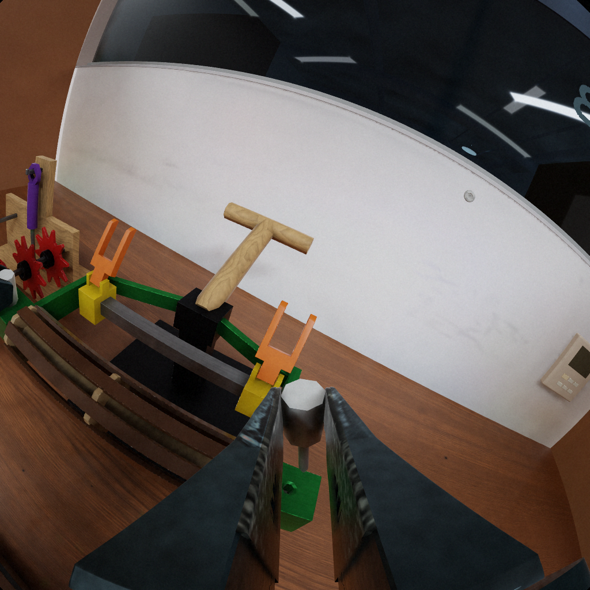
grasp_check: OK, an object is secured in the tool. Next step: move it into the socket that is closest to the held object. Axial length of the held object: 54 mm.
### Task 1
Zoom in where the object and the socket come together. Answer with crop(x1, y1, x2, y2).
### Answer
crop(260, 410, 360, 510)
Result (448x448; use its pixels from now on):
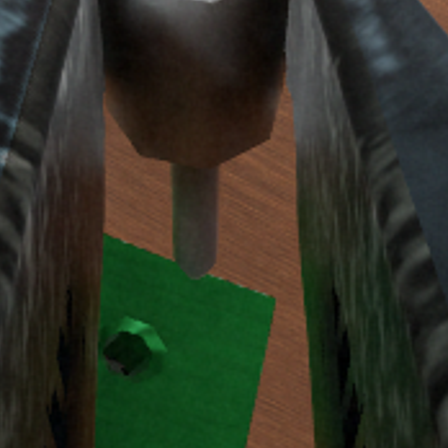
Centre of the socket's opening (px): [131, 350]
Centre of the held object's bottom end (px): [195, 273]
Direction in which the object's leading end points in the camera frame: [0.02, 0.89, 0.45]
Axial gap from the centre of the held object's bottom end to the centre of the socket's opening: 19.5 mm
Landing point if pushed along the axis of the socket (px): [128, 337]
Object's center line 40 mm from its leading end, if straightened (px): [386, 73]

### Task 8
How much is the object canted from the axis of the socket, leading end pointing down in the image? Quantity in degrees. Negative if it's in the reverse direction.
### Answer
2.6

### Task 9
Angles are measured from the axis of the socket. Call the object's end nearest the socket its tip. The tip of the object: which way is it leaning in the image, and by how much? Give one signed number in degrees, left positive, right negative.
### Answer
-22.9°

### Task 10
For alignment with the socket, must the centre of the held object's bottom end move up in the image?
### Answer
No

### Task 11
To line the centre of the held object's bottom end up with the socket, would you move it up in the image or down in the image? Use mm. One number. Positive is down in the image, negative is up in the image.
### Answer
1.6
